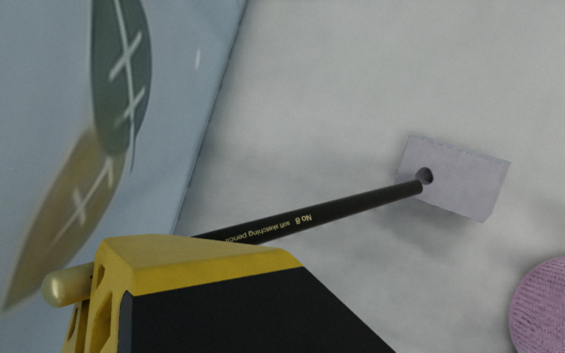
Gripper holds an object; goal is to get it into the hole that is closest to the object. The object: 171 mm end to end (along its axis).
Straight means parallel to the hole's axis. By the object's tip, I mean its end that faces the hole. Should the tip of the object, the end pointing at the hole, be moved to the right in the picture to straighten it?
No
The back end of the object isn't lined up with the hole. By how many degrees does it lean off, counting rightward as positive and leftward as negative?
-10°
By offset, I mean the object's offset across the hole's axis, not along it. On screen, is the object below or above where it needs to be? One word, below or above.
below
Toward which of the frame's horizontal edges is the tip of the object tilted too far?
Toward the top edge
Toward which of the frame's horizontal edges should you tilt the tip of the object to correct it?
Toward the bottom edge
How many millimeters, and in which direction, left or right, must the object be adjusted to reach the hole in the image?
3.2 mm, left
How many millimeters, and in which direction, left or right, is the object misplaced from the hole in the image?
3.2 mm, right
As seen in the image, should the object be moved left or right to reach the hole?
Left
